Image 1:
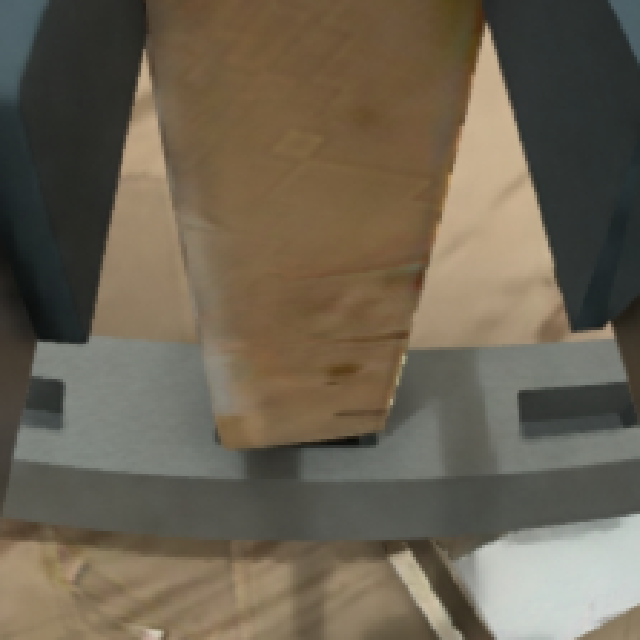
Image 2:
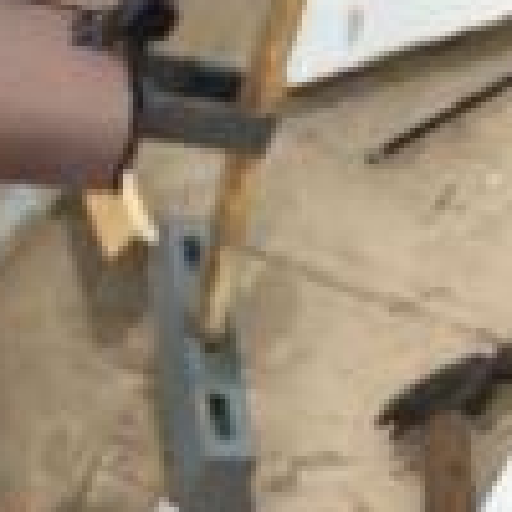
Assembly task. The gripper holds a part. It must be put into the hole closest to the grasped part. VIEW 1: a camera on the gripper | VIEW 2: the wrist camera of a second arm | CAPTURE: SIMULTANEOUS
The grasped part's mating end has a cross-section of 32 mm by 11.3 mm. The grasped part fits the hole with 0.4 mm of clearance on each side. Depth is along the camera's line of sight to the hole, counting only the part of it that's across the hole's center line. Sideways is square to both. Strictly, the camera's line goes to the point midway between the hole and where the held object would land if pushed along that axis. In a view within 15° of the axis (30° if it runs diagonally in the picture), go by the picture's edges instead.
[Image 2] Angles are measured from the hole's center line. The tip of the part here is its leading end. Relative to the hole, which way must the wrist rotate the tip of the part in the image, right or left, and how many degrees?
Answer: Left, 8 degrees
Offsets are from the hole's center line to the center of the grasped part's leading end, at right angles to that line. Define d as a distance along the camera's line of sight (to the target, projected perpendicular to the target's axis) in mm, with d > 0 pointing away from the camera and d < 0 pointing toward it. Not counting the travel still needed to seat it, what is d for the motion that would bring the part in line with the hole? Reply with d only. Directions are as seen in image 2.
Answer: 1.0
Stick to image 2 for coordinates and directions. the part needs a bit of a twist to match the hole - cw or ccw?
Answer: cw
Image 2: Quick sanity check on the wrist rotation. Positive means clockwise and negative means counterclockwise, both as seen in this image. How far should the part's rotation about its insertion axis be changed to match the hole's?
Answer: 7°
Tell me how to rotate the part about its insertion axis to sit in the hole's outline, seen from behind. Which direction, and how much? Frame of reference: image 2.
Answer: Clockwise, 7 degrees
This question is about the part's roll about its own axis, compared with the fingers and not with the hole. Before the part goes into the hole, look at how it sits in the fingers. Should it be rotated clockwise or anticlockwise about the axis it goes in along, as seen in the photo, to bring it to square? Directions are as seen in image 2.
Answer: It should be rotated clockwise.
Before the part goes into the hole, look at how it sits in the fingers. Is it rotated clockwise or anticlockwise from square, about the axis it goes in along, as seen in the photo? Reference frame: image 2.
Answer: It's rotated anticlockwise from square.
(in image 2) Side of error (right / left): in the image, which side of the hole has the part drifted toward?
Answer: Left
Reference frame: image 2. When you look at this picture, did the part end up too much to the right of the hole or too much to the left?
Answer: left
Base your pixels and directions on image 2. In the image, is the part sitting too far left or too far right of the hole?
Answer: Left
